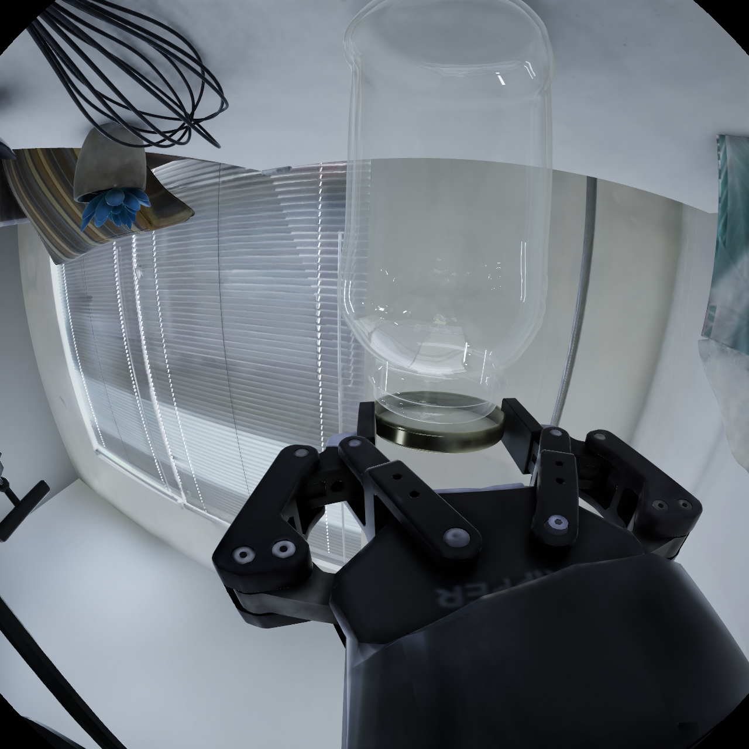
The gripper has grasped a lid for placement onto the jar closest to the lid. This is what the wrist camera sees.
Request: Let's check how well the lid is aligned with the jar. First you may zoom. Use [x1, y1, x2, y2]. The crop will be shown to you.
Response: [350, 330, 560, 540]
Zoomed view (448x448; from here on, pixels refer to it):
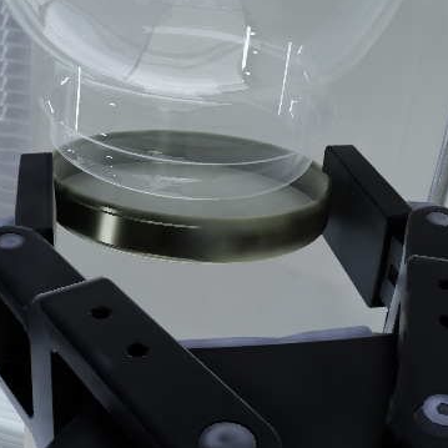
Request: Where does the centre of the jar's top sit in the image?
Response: (181, 133)
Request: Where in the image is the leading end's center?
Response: (190, 165)
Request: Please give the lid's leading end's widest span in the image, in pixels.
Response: 290 px
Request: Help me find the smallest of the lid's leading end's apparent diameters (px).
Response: 87 px
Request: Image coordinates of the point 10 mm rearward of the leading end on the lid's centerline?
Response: (186, 206)
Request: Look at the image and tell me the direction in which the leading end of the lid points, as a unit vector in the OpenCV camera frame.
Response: [0.03, -0.98, -0.21]
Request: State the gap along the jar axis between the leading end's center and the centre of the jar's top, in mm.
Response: 11 mm
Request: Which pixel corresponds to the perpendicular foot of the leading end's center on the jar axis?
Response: (175, 179)
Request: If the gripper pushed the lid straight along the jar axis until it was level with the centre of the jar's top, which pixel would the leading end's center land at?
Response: (195, 121)
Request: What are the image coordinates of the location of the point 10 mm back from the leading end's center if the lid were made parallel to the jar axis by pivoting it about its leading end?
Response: (185, 203)
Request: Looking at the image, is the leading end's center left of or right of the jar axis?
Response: Right
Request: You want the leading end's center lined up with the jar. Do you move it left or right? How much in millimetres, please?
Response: Left, 3 mm
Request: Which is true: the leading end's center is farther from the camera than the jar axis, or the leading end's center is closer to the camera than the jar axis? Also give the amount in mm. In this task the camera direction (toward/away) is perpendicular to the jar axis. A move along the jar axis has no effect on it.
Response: Farther, 7 mm
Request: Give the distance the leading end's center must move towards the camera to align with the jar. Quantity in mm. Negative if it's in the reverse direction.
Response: 7
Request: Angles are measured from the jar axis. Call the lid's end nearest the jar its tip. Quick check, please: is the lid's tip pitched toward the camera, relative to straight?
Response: No
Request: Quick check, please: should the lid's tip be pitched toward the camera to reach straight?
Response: Yes
